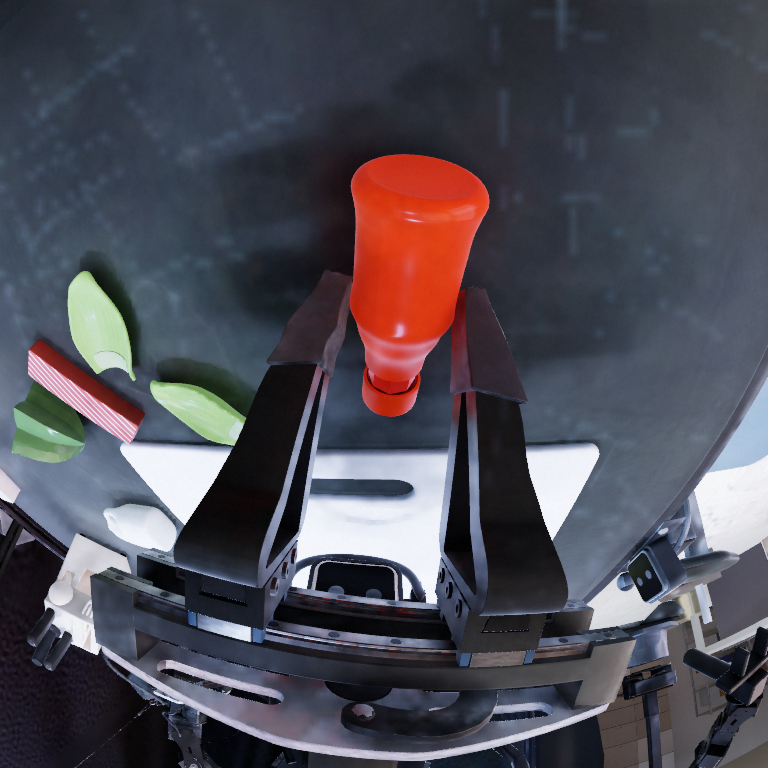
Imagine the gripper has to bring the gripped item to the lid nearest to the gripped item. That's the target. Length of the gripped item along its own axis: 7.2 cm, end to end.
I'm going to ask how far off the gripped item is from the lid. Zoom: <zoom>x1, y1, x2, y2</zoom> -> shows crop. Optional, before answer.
<zoom>240, 220, 500, 480</zoom>
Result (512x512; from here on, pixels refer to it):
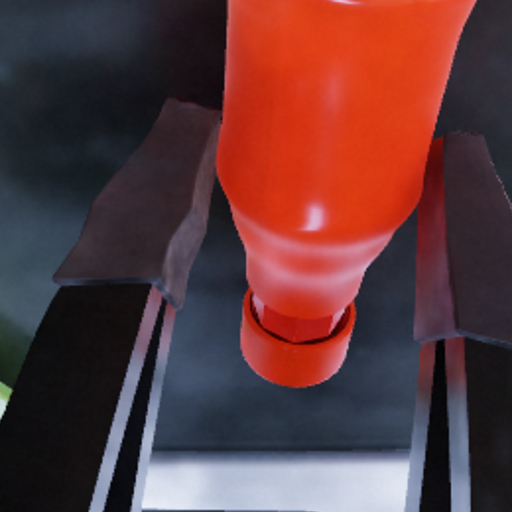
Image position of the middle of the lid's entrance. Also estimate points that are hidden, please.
x=300, y=305
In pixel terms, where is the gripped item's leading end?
x=298, y=305
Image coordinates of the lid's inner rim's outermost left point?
x=252, y=297
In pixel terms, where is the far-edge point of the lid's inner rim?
x=305, y=271
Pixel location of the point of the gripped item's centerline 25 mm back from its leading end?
x=314, y=204
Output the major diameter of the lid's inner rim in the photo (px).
96
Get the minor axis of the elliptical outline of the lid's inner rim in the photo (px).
71
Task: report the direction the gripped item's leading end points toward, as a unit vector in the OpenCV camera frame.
[-0.08, 0.58, 0.81]
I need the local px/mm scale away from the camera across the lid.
4.1
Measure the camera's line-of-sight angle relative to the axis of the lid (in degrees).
42
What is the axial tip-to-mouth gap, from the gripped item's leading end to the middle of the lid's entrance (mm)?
3.8
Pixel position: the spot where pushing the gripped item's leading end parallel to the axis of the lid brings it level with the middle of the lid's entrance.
x=296, y=319
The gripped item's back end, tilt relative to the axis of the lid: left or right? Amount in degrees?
0 deg
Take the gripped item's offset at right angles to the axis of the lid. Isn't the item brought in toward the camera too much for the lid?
Yes
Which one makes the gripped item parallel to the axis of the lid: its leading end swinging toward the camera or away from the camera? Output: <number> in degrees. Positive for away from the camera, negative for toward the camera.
-5
